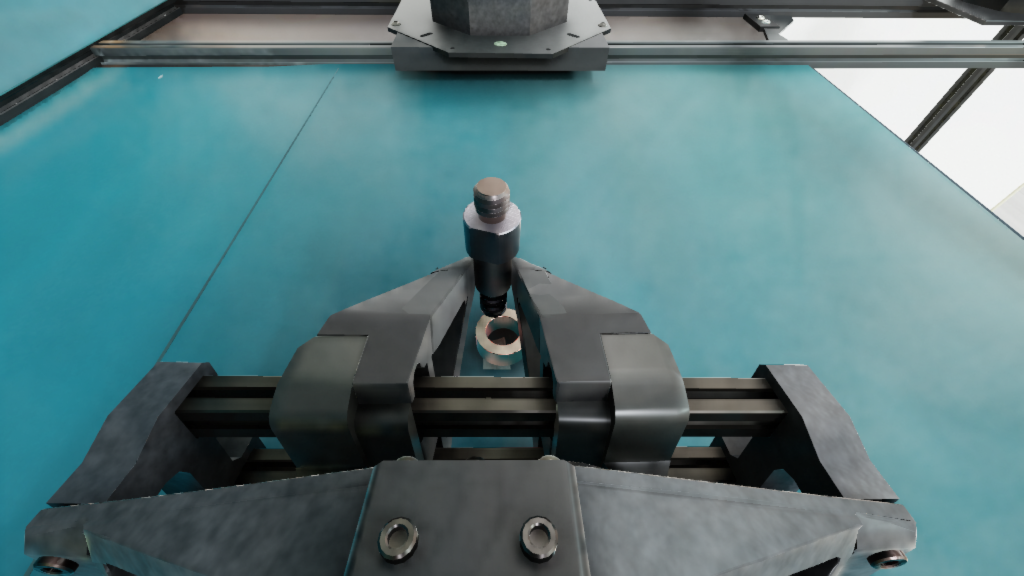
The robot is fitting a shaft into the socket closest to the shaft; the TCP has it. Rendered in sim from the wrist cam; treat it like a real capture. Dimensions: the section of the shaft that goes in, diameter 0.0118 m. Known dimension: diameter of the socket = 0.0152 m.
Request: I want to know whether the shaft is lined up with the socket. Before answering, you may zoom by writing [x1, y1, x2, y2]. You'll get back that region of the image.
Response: [460, 250, 600, 390]
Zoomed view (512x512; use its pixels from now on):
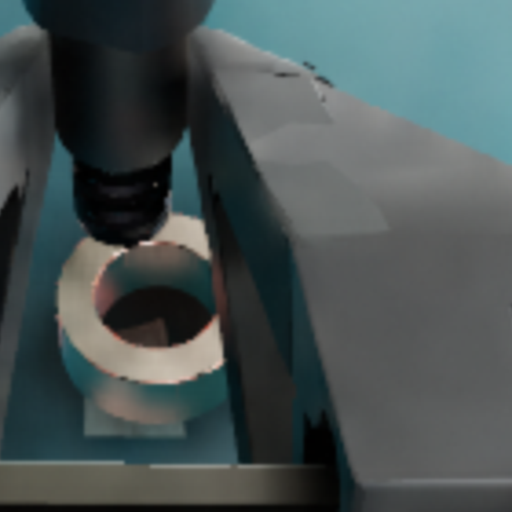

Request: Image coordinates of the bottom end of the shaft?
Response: [123, 215]

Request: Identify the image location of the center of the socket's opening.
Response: [157, 293]

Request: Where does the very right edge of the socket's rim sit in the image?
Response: [219, 291]

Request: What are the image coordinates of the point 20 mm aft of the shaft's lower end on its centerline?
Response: [121, 112]

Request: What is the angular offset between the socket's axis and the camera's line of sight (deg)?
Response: 33

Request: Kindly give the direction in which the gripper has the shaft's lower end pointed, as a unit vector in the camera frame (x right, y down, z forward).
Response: [-0.03, 0.62, 0.78]

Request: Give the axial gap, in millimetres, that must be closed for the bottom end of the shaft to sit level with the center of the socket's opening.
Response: 6 mm

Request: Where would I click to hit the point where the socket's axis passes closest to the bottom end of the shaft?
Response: [156, 268]

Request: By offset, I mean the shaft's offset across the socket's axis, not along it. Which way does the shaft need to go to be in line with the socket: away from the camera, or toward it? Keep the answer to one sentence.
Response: It needs to go toward the camera.

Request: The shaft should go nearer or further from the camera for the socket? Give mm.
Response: Nearer, 8 mm.

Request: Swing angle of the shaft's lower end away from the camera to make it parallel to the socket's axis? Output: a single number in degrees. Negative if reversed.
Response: -1

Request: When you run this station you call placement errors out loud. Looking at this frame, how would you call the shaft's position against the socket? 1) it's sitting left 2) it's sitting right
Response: 1

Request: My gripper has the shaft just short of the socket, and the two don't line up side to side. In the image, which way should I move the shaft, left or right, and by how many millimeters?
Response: Right, 4 mm

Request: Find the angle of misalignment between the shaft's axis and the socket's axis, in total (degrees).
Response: 1
